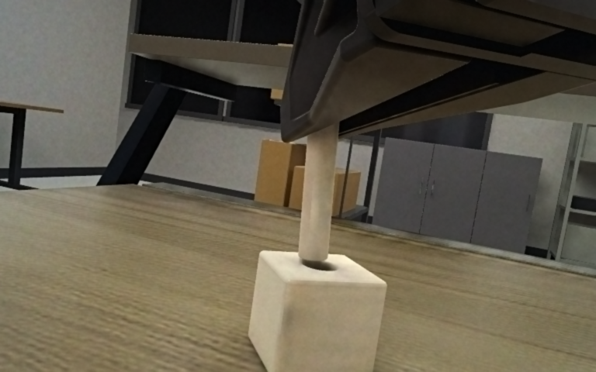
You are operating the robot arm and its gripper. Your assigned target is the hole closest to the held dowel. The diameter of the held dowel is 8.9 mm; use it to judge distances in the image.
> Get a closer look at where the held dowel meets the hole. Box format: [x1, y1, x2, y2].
[240, 130, 410, 300]
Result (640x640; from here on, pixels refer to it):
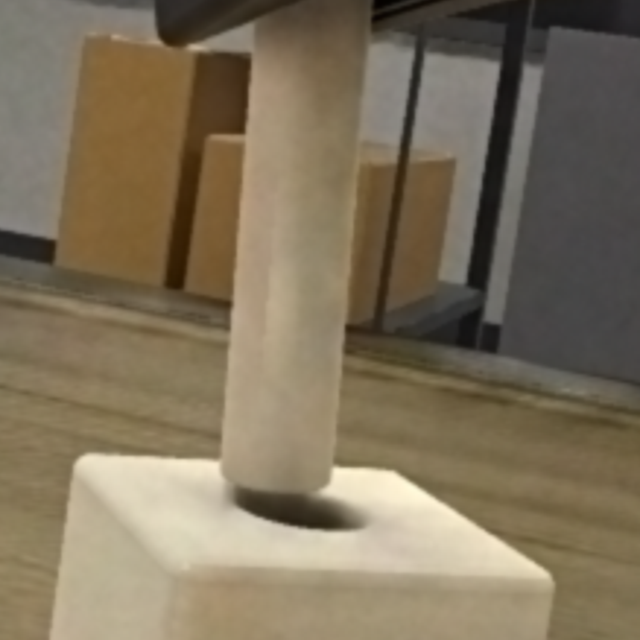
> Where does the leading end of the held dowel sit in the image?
[275, 478]
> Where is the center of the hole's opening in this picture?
[303, 507]
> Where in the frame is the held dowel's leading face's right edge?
[331, 484]
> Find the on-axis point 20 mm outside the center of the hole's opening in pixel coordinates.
[341, 257]
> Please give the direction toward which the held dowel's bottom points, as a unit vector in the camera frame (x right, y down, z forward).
[-0.08, 0.99, 0.13]
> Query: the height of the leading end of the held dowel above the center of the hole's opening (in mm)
1.5
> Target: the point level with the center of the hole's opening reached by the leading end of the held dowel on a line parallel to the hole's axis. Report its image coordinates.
[272, 497]
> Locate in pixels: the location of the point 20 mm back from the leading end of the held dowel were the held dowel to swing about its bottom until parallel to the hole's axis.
[312, 230]
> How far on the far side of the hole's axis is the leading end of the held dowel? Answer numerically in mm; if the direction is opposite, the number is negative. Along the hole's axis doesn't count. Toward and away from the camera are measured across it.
1.5
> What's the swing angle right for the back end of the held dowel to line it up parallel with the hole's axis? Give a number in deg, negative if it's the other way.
3.7
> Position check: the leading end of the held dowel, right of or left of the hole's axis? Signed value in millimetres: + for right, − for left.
-2.5
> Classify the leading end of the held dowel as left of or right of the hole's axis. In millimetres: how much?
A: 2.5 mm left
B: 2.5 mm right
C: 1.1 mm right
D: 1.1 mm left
A
